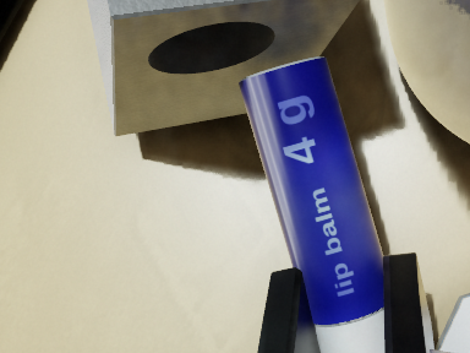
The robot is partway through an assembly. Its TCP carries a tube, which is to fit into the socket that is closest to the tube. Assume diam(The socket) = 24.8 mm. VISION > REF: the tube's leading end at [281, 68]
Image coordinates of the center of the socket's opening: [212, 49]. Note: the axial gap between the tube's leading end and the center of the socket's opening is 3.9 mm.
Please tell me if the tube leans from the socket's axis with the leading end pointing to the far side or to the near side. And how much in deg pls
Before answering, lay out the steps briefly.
If it were straight, the tube would be seen about 72° from end-on
It's seen about 86° from end-on
Its rear end leans 86 - 72 = 14° to the far side, so its leading end points to the near side
Answer: near side, 14°
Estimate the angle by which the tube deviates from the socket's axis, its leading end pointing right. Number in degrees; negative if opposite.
-2
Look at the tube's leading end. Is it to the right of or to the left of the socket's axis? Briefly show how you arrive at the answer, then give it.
Leading end at [281, 68], socket at [212, 49]
Gap along the axis ≈ 3.9 mm
Pushed straight in, it lands at [277, 50]
Its miss has a component of 62.1 px right
Scale that way ≈ 4.96 px/mm
Offset = 62.1 / 4.96 = 12.5 mm
Answer: right
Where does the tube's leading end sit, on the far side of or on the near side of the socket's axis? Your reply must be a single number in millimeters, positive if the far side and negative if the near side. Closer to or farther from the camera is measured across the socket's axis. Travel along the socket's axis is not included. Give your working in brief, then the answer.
Leading end at [281, 68], socket at [212, 49]
Gap along the axis ≈ 3.9 mm
Pushed straight in, it lands at [277, 50]
Its miss has a component of 16.3 px to the far side
Scale that way ≈ 1.69 px/mm
Offset = 16.3 / 1.69 = 9.6 mm
Answer: 9.6
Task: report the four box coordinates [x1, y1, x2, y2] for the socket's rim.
[148, 21, 274, 73]
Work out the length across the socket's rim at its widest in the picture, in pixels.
129 px
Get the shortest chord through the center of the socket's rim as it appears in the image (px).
45 px
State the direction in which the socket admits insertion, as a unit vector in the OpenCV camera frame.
[-0.25, -0.94, 0.21]
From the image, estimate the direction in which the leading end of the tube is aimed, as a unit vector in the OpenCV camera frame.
[-0.28, -0.96, -0.03]
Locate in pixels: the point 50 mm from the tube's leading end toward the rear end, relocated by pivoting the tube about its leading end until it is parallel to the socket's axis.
[344, 308]
